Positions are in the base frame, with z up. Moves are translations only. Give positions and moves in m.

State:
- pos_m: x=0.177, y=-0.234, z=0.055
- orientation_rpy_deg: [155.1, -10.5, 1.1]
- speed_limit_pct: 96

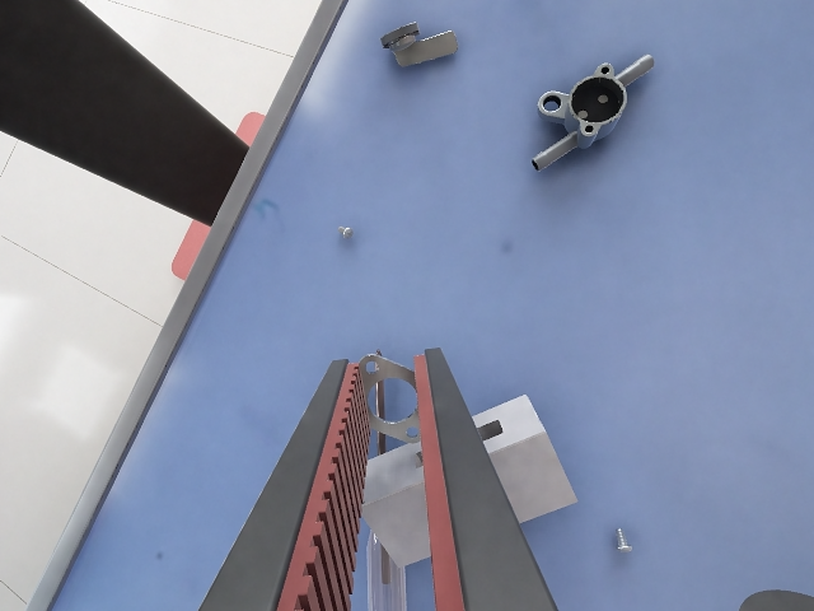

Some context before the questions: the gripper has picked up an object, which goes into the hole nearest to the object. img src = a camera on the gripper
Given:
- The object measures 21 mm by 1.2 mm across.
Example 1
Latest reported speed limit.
96%
